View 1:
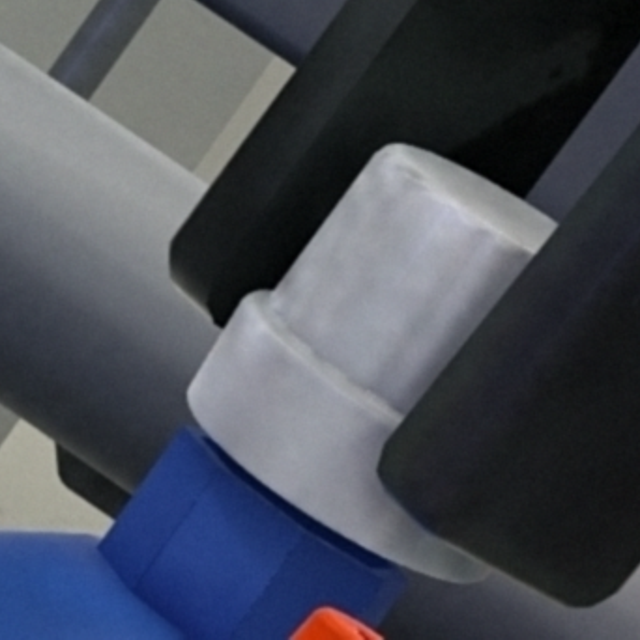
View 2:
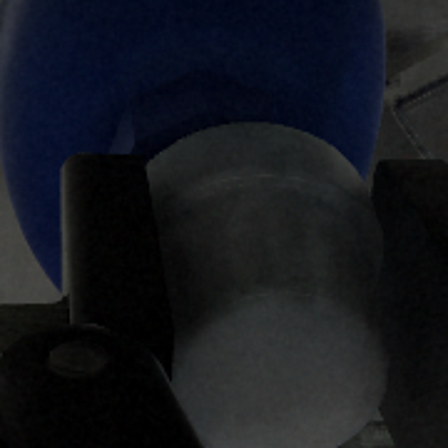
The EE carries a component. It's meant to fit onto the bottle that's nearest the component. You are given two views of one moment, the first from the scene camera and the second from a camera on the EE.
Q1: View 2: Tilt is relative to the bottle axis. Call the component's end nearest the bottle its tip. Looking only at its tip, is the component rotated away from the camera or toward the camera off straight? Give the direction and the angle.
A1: Toward the camera, 8°
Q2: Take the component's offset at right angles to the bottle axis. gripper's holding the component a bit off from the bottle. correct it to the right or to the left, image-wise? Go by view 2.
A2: to the left
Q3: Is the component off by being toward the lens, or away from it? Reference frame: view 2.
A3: Away from the lens, 2.2 mm.
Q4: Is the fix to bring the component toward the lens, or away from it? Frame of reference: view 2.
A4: Toward the lens, 2.2 mm.
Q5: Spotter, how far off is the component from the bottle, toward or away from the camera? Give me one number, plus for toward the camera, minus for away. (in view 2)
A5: -2.2 mm
